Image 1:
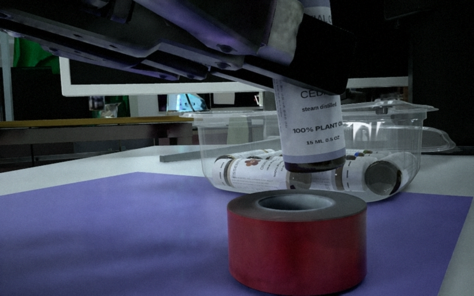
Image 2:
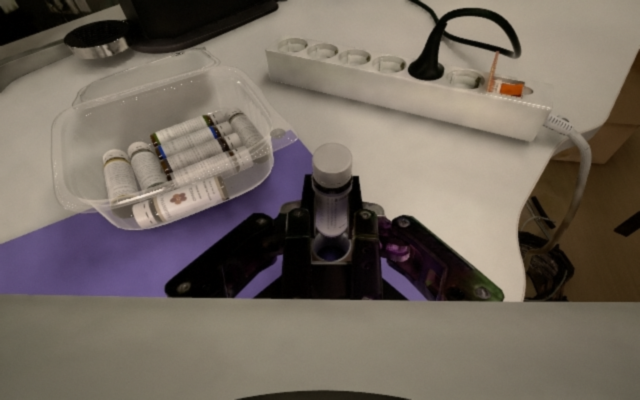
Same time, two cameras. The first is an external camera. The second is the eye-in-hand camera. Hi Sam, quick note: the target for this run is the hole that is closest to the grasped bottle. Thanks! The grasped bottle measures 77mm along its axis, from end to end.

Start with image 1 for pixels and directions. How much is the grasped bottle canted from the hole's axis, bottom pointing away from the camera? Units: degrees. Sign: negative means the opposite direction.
5
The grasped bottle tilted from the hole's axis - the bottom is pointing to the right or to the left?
Right
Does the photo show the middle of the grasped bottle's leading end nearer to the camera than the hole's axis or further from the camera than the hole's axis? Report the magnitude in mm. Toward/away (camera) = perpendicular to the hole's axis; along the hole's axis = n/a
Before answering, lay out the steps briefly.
Image 1: bottom at (315, 166), hole at (294, 202)
Image 2: bottom at (331, 224), hole at (331, 244)
Let g be the gap along the axis, d the offset away from image 1's camera, and s the offset to the right in image 1
s ≈ 8.0 mm
In image 1 it looks 13.4 mm out along the axis: 0.98 g + 0.22 d - 0.01 s = 13.4
In image 2 it looks 0.2 mm across the axis (right is positive): -0.83 d + 0.56 s = 0.2
Solving: g = 12.6 mm, d = 5.2 mm
Final answer: 5.2 mm further
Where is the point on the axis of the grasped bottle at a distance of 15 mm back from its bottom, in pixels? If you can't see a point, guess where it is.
(310, 127)
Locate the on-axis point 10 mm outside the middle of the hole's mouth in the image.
(294, 175)
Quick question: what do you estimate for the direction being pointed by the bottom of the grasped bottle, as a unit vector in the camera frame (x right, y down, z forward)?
[0.15, 0.98, 0.14]
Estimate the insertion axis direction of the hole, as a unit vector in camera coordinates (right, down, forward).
[0.04, 1.00, 0.08]
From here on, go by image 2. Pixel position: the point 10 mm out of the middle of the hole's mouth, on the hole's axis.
(331, 237)
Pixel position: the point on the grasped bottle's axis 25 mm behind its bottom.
(331, 207)
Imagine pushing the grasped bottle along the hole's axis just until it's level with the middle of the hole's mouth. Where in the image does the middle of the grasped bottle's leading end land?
(331, 233)
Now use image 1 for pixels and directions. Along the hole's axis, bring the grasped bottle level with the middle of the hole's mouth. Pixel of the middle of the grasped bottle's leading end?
(316, 199)
